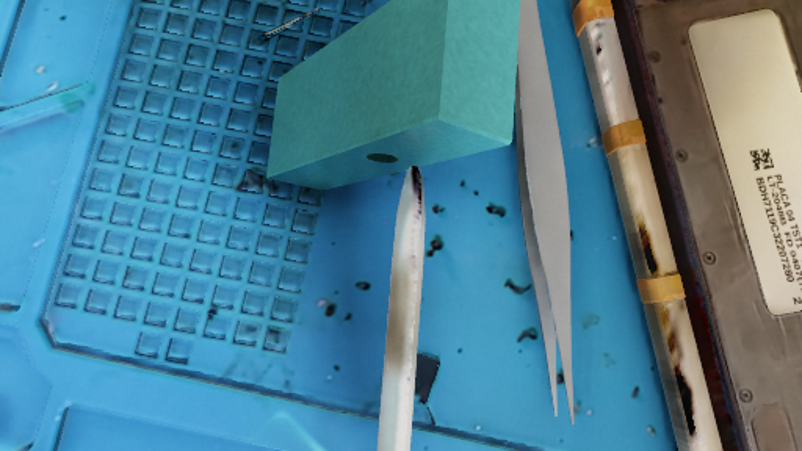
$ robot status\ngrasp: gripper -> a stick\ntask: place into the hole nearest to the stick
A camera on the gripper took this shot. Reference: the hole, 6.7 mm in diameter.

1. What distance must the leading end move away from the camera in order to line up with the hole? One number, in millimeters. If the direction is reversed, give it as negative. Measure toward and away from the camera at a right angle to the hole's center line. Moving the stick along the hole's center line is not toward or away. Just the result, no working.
4

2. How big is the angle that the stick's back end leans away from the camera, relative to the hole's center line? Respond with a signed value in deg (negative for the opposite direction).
-0.1

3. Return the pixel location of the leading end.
[414, 167]

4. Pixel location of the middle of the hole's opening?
[382, 158]

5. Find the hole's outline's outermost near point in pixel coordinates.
[382, 153]

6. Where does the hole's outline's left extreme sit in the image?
[366, 156]

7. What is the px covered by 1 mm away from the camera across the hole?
1.3

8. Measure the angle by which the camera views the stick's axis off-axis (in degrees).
75.4 degrees

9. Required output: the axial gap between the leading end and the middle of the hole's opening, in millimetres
2 mm

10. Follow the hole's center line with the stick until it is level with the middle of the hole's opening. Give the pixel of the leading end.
[415, 156]

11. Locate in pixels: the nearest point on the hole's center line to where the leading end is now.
[381, 168]

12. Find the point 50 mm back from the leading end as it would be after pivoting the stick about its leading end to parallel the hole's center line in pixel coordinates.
[392, 428]
